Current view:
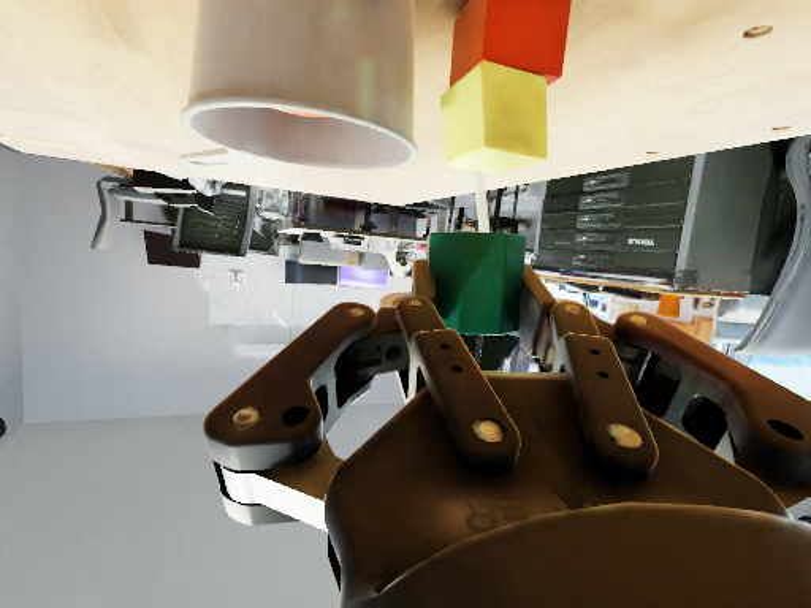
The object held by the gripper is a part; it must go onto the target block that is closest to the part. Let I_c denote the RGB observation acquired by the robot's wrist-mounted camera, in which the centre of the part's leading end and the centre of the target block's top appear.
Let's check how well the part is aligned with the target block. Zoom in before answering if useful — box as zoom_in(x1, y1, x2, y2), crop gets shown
zoom_in(360, 120, 620, 380)
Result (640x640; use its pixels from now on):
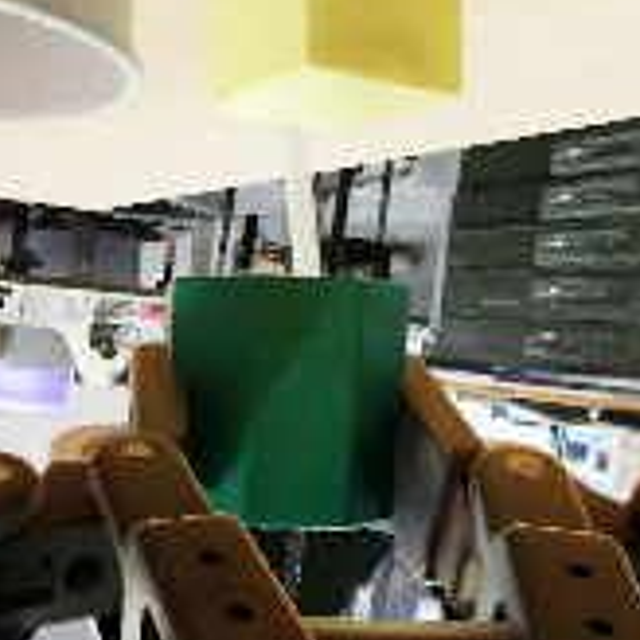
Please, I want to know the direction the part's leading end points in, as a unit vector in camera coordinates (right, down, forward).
[0.03, -0.99, -0.10]
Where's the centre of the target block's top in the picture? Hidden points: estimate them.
(328,107)
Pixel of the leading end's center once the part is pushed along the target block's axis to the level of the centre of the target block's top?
(303,97)
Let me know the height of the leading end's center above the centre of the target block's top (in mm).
29.5
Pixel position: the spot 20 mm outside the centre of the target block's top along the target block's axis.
(315,230)
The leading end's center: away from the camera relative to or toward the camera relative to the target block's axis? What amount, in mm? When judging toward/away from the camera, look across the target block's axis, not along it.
Hard to tell from this view: somewhere between 8.0 mm toward and 4.0 mm away. I'd look again from closer, or from another side.
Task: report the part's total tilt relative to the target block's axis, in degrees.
3
